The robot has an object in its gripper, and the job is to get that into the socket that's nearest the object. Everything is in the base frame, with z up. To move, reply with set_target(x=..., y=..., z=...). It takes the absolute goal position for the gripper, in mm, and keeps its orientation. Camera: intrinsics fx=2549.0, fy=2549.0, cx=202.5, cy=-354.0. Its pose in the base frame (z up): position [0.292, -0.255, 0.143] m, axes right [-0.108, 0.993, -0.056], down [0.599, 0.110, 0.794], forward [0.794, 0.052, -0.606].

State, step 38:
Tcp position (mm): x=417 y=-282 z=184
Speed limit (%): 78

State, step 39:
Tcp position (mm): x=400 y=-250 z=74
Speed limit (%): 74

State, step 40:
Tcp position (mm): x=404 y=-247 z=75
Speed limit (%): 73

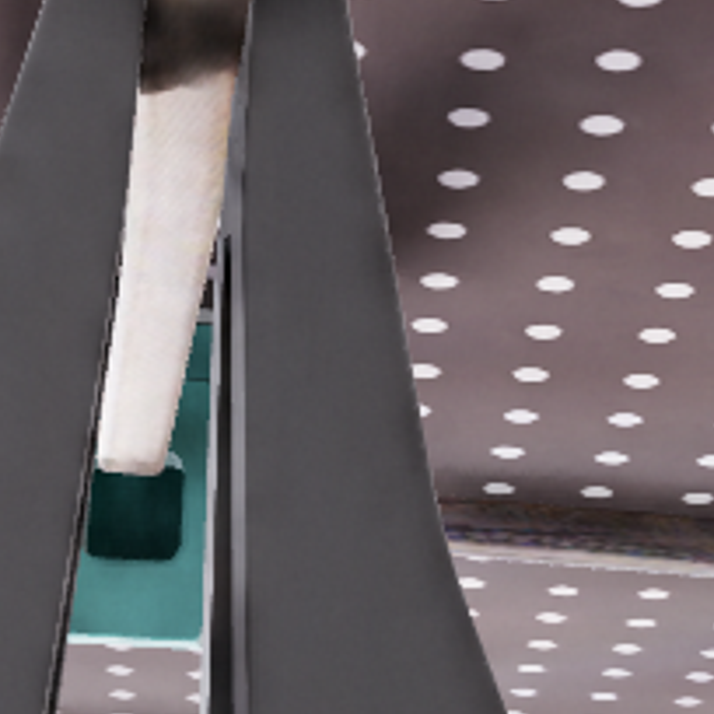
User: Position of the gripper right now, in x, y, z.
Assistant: x=404 y=-247 z=75
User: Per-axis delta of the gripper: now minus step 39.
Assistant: x=4 y=3 z=1
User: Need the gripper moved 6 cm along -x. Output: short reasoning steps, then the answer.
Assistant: Now at x=404 y=-247 z=75
Move by x=-60 y=0 z=0
x: 404 - 60 = 344
y: -247 + 0 = -247
z: 75 + 0 = 75
=> set_target(x=344, y=-247, z=75)
